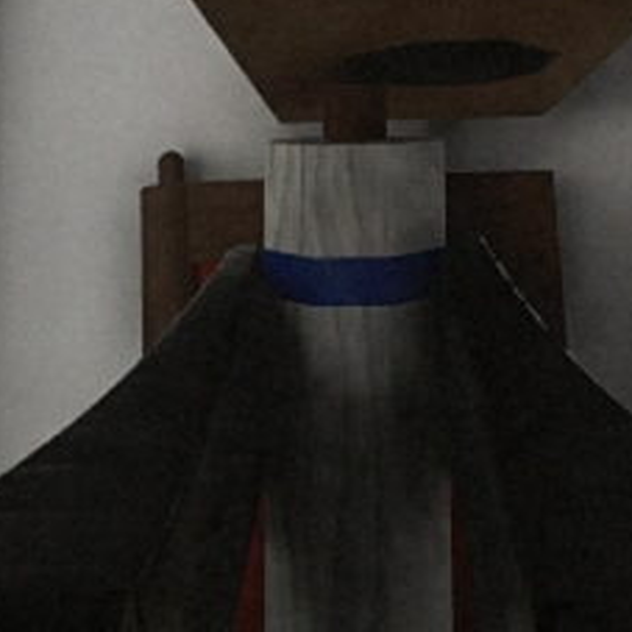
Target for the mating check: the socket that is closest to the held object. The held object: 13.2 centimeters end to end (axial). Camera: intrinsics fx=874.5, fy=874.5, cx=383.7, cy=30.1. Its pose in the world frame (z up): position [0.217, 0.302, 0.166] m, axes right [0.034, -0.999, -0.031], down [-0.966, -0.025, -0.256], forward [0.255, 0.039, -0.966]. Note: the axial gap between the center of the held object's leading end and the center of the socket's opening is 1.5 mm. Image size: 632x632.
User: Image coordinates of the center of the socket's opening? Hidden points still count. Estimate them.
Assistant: (450, 65)
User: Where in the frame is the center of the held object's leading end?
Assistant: (354, 81)
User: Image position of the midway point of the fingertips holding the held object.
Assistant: (357, 297)
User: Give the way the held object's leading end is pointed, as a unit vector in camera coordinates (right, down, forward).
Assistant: [-0.01, -1.00, 0.08]
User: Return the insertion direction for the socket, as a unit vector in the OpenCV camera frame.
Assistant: [-0.03, -0.97, 0.26]
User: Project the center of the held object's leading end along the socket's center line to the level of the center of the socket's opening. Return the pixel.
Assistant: (354, 71)
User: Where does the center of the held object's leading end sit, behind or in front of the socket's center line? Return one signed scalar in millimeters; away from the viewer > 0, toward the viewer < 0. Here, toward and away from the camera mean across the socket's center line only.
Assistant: 1.8
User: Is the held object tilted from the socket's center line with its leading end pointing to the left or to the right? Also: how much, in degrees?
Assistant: right, 1°
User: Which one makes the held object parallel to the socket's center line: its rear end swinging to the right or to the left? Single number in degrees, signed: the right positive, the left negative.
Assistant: 1
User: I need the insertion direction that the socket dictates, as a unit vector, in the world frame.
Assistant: [1.00, 0.06, 0.00]
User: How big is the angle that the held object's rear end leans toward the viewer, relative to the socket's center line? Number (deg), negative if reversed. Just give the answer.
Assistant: -10
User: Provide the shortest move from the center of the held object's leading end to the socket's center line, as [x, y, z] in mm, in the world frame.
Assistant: [0.8, -13.4, 1.7]
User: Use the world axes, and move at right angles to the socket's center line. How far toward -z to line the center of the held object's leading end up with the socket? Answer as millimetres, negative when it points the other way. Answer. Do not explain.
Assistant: -1.7
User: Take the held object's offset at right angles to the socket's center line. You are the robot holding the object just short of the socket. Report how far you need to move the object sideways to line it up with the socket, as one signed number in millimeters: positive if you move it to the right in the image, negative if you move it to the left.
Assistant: +13.4 mm
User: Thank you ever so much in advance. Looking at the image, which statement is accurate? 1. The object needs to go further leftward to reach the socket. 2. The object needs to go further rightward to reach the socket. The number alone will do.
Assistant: 2
